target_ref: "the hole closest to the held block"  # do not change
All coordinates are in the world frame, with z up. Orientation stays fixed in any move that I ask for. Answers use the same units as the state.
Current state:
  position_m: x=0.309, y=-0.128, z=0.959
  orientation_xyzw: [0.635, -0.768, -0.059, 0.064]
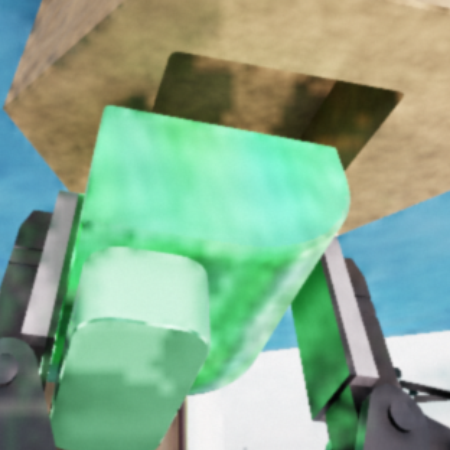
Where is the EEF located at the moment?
x=0.309, y=-0.128, z=0.959
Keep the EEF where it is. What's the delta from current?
x=0.000, y=0.000, z=0.000
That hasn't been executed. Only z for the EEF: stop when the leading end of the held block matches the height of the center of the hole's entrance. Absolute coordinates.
x=0.309, y=-0.128, z=0.946
